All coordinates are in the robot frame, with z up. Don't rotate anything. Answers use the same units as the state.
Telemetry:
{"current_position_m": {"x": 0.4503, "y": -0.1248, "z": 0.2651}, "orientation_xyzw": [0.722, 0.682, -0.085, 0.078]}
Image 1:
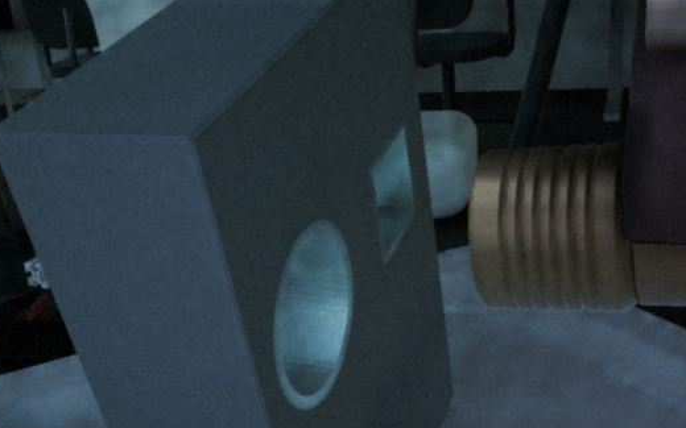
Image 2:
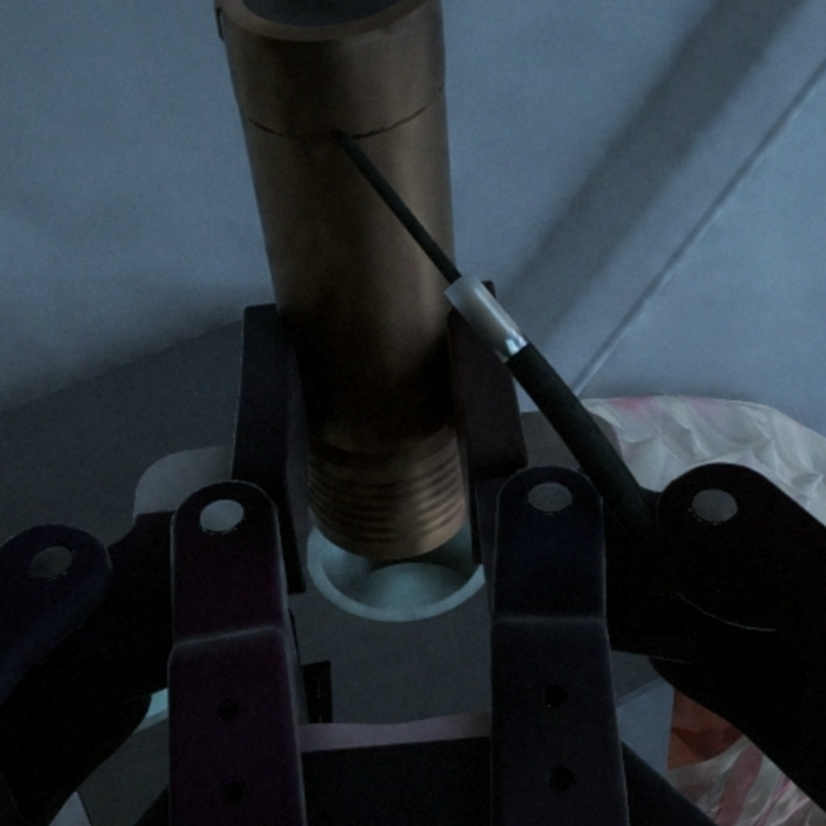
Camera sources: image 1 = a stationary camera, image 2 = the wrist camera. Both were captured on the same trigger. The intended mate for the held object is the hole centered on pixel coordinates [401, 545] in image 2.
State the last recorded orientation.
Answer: [0.722, 0.682, -0.085, 0.078]
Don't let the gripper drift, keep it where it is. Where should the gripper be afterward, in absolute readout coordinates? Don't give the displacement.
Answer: {"x": 0.4503, "y": -0.1248, "z": 0.2651}
